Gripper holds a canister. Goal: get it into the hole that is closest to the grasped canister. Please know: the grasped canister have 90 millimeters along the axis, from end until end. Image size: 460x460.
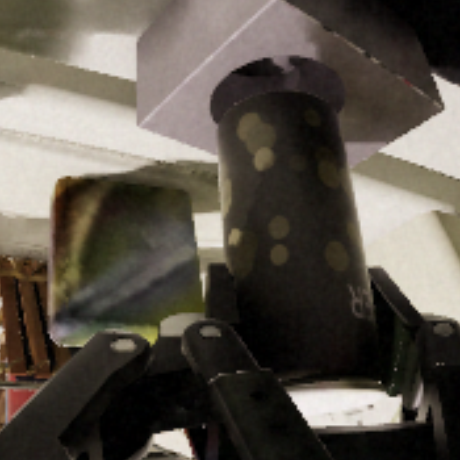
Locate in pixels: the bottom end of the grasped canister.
(277, 125)
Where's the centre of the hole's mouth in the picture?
(278, 103)
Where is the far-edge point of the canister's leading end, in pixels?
(283, 157)
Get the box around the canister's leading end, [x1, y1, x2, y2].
[217, 86, 336, 158]
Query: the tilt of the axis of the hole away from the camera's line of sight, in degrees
52
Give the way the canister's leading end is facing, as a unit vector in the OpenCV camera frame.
[-0.07, -0.91, 0.41]
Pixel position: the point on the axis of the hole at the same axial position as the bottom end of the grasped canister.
(281, 120)
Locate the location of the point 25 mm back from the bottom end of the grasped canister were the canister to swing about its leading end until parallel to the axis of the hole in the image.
(288, 191)
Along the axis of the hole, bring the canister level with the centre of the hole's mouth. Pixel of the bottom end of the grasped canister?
(274, 109)
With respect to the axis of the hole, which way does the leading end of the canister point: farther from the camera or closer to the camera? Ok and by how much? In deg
1 deg closer
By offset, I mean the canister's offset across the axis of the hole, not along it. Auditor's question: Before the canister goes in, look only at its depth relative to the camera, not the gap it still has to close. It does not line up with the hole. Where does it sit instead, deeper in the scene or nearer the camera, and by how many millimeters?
Deeper in the scene, 2.6 mm
